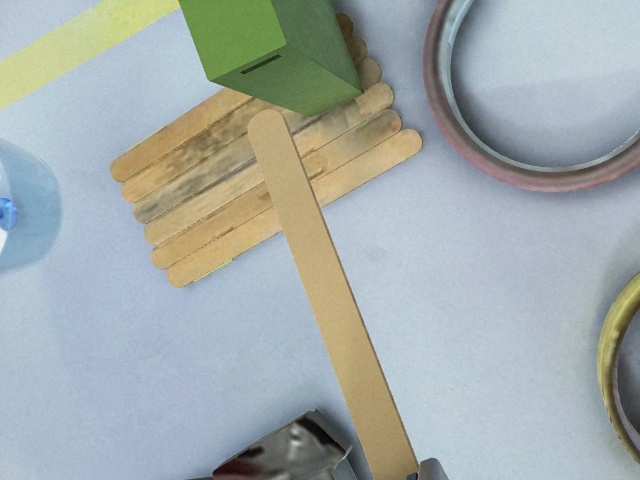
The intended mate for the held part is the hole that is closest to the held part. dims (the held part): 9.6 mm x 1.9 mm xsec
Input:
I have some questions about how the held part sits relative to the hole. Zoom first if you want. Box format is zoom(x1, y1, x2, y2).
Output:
zoom(130, 10, 390, 270)
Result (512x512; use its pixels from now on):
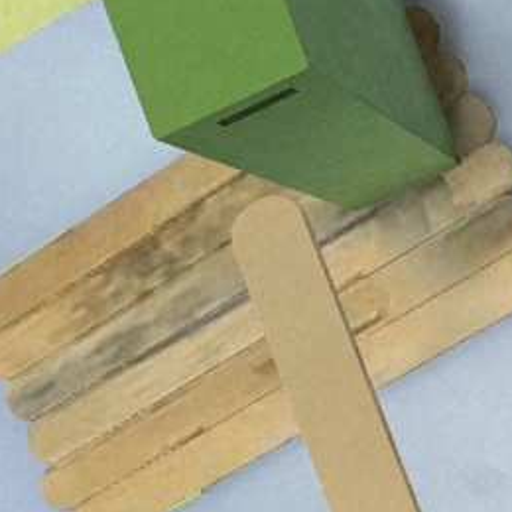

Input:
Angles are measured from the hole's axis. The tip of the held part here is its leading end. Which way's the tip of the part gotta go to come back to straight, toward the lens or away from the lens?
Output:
Toward

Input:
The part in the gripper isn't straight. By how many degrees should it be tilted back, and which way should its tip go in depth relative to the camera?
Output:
14°, tip toward the camera

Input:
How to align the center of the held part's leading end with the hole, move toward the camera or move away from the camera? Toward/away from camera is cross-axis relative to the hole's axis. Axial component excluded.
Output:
away
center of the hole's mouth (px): (257, 107)
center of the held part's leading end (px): (259, 202)
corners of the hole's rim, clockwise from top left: (215, 122), (291, 86), (299, 91), (225, 126)
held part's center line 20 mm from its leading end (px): (314, 348)
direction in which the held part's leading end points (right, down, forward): [-0.34, -0.90, 0.28]
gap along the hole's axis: 13.6 mm
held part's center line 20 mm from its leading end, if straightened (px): (317, 358)
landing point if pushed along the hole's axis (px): (220, 97)
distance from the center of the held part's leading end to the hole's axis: 9.7 mm
